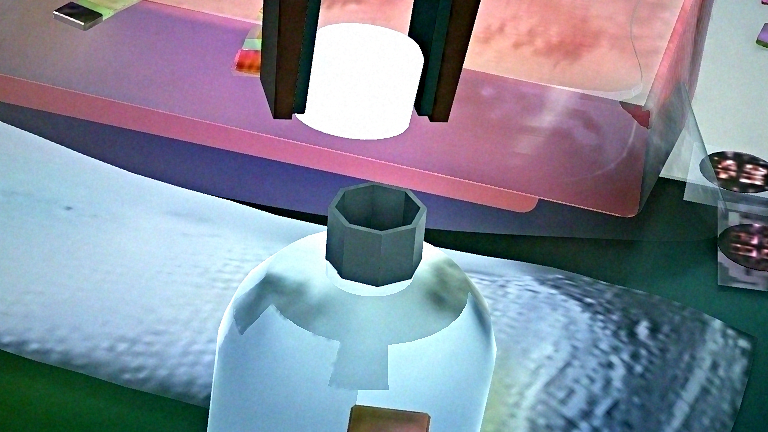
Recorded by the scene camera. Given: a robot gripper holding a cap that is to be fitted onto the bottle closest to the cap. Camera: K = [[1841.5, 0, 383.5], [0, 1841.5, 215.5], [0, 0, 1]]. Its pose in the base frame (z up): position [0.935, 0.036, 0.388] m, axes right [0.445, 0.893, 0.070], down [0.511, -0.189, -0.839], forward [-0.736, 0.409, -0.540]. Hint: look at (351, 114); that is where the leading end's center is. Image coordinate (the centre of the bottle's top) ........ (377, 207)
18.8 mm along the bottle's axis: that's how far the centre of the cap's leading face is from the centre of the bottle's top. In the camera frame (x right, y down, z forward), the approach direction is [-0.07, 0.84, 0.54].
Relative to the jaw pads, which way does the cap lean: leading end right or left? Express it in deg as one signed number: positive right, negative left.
-1

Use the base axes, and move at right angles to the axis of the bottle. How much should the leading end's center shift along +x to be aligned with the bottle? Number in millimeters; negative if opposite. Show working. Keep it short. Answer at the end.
Move right ≈ 7.8 mm, along [0.47, 0.88, 0.00]
Move farther from the camera ≈ -10.8 mm, along [-0.88, 0.47, 0.00]
x: 7.8 × 0.47 + -10.8 × -0.88 = 13.2 mm
Answer: 13.2

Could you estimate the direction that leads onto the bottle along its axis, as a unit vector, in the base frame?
[0.00, 0.00, -1.00]

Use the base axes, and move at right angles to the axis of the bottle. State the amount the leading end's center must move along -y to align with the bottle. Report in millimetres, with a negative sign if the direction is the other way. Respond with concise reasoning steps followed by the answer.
Move right ≈ 7.8 mm, along [0.47, 0.88, 0.00]
Move farther from the camera ≈ -10.8 mm, along [-0.88, 0.47, 0.00]
y: 7.8 × 0.88 + -10.8 × 0.47 = 1.8 mm
Answer: -1.8

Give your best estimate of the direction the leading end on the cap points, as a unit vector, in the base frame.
[0.07, -0.11, -0.99]

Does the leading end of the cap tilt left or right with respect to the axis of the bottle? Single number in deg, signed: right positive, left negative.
-4

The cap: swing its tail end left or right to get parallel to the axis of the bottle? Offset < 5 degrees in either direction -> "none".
none

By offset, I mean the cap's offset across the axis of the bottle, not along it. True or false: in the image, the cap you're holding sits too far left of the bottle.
True

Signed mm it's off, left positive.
7.8 mm

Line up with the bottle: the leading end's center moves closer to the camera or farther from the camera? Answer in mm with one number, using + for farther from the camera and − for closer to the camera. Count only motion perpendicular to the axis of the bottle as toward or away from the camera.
-10.8

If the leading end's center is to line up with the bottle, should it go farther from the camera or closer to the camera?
Closer

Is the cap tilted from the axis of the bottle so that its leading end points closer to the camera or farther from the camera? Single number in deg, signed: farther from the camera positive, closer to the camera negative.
-6

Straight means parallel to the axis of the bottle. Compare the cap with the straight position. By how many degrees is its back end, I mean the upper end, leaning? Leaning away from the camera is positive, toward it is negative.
+6°

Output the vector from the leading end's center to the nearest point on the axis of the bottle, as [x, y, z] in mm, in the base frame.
[13.2, 1.8, 0.0]
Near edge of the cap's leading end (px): (349, 138)
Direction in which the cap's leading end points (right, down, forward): [-0.14, 0.89, 0.44]
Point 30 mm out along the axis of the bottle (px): (386, 98)
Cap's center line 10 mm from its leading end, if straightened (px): (354, 77)
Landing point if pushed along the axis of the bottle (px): (346, 181)
